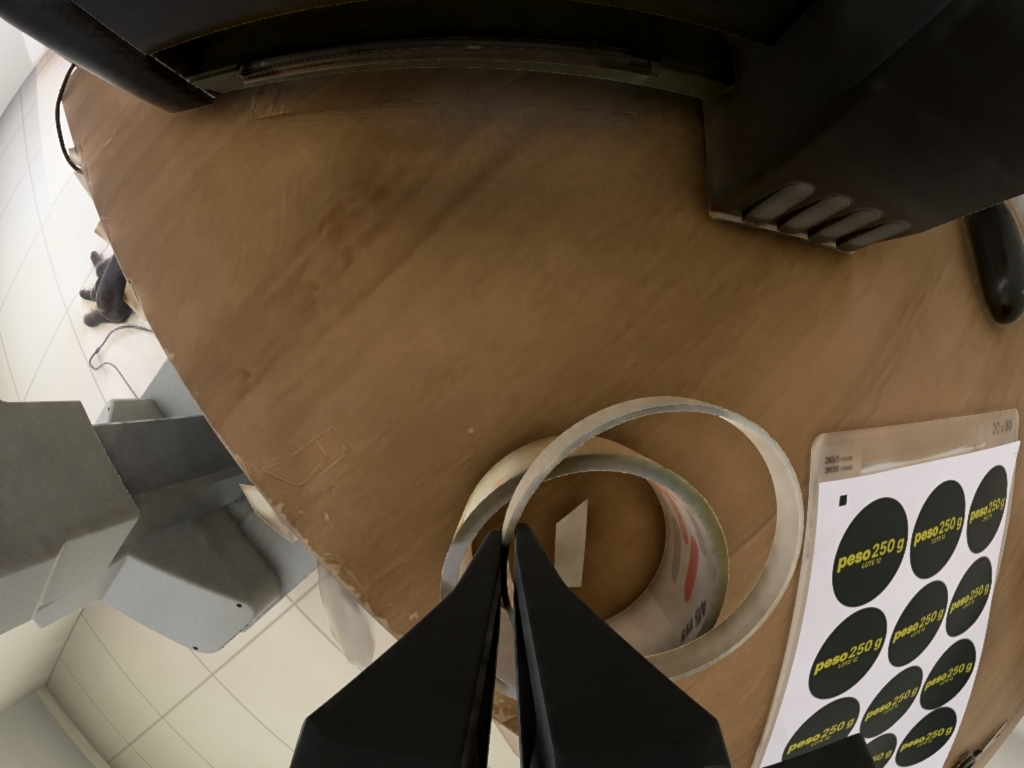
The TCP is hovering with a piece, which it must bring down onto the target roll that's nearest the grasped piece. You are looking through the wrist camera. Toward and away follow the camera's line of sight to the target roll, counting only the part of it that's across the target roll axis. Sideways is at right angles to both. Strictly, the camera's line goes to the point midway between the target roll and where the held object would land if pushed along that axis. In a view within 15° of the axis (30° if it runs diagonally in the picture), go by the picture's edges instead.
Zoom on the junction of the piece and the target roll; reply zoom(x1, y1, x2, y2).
zoom(350, 130, 930, 710)
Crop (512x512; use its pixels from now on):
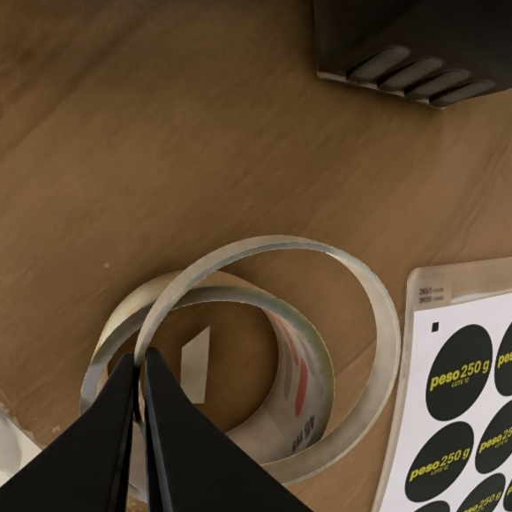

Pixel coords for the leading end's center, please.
(267, 368)

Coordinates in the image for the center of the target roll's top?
(213, 415)

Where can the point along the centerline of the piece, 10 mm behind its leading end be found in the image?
(277, 382)

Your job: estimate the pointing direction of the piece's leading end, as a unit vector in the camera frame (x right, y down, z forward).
[0.01, -0.09, 1.00]

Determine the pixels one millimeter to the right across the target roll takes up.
3.0

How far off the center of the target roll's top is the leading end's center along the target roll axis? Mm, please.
5 mm

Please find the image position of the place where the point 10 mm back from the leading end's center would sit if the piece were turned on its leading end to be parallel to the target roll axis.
(277, 379)

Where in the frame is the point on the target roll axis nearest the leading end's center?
(215, 422)

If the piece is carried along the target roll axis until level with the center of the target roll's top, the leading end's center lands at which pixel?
(263, 363)

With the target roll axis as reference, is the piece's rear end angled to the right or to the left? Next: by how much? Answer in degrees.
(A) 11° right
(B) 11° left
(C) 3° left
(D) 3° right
C

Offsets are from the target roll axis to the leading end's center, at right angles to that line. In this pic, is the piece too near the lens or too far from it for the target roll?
Too near

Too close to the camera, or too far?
Too close.

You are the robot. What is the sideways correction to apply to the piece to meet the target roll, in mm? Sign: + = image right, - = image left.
-23 mm

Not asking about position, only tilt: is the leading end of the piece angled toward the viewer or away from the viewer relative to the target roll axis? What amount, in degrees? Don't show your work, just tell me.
5° toward

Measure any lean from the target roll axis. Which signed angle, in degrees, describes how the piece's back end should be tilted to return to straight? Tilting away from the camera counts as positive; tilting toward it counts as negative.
-5°
